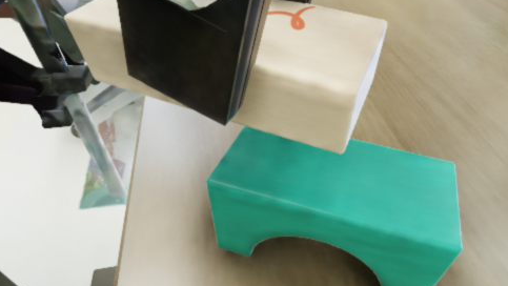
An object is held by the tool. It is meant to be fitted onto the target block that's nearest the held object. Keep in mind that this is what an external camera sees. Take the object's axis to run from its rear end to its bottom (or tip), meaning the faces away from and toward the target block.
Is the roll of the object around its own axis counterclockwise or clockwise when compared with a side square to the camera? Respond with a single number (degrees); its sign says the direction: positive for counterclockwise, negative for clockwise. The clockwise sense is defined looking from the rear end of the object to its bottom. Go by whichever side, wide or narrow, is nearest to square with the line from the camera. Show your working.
Across its bottom, its midline runs from (134, 52) to (359, 114)
Square to the camera, that would run from (104, 89) to (358, 73)
So it's rolled about 31° clockwise
Answer: -31

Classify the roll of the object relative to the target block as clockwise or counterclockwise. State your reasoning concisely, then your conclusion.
Across its bottom, its midline runs from (134, 52) to (359, 114)
Matched to the target block, that would run from (128, 56) to (361, 108)
So it's rolled about 4° clockwise
Answer: Clockwise

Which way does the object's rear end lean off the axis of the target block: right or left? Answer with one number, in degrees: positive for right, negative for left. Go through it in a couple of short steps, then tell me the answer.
Bottom at (238, 80)
10 mm back along its center line: (234, 41)
If it were straight, that would be at (236, 39)
The difference has a component of 0.9 px left
At about 4.6 px/mm, that's 0.9 / 4.6 = 0.2 mm
Its rear end leans asin(0.2 / 10) = 1° that way, so its bottom points right
Answer: -1

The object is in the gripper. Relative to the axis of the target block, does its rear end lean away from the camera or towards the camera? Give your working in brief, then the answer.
If it were straight, the object would be seen about 61° from end-on
It's seen about 56° from end-on
Its rear end leans 61 - 56 = 5° towards the camera, so its bottom points away from the camera
Answer: Towards

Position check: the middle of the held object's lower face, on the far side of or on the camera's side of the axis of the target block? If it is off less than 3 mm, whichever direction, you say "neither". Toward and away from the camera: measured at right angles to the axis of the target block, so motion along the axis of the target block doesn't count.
Far side

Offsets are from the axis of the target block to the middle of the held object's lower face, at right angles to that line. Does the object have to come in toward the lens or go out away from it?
in
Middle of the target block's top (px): (338, 170)
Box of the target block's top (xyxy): [202, 113, 465, 253]
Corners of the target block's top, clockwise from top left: (250, 113), (456, 160), (465, 253), (202, 181)
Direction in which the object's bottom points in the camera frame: [-0.05, 0.64, 0.77]
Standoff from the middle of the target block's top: 16.5 mm
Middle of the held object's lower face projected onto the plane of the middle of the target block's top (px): (242, 134)
